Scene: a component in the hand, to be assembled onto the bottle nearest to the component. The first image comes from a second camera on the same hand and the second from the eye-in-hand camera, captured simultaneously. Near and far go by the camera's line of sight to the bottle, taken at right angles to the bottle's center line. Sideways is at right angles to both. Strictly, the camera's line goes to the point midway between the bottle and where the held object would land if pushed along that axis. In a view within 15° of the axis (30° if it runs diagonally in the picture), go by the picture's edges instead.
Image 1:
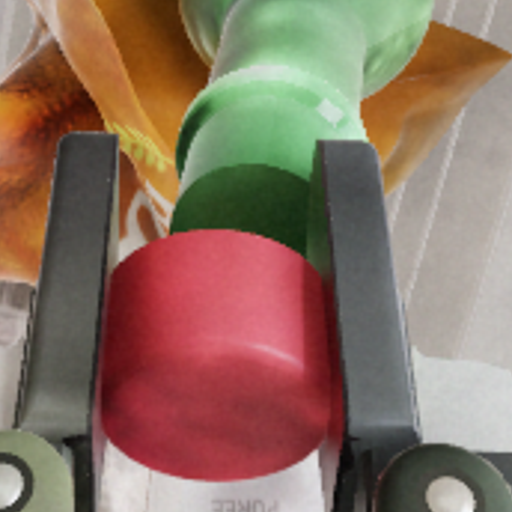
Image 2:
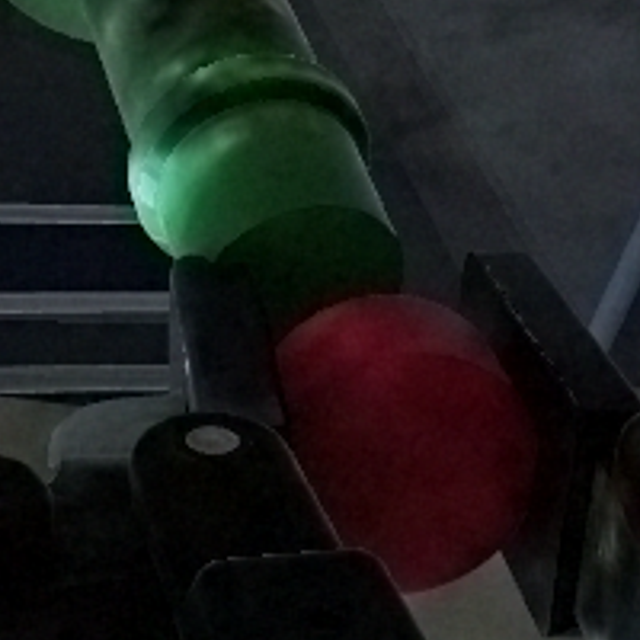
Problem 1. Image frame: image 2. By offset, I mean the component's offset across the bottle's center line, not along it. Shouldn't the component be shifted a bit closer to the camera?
Yes

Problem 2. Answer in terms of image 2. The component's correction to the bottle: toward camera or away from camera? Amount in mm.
Toward camera, 3 mm.

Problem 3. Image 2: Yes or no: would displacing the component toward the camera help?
Yes

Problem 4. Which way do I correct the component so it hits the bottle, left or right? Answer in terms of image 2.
left

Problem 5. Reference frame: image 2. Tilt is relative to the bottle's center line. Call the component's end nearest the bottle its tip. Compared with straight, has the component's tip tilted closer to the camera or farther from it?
Farther from the camera.
